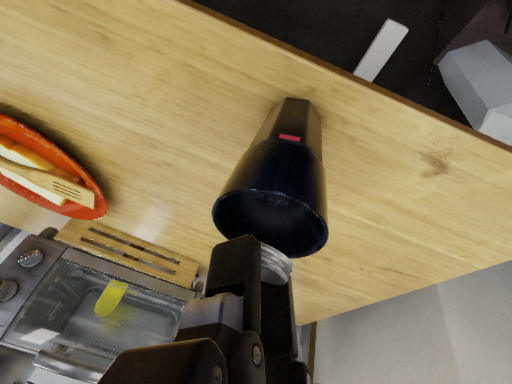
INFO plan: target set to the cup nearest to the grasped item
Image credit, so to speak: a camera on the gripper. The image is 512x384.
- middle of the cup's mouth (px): (267, 229)
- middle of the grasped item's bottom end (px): (262, 253)
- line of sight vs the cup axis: 58 deg
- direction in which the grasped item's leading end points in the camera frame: [0.40, -0.77, 0.49]
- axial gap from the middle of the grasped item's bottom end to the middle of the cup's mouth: 30.7 mm
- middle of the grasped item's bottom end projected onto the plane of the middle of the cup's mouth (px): (274, 205)
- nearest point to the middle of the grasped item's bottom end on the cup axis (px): (256, 274)
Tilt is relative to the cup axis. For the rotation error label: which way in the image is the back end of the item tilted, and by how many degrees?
Left, 10°
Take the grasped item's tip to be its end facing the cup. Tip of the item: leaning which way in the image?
Right
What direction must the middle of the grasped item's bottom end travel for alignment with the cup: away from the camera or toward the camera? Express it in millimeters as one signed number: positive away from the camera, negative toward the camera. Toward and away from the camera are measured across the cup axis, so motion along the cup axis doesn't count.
26.9
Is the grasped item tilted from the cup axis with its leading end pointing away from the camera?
no
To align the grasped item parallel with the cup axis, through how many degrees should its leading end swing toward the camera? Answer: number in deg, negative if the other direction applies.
-9
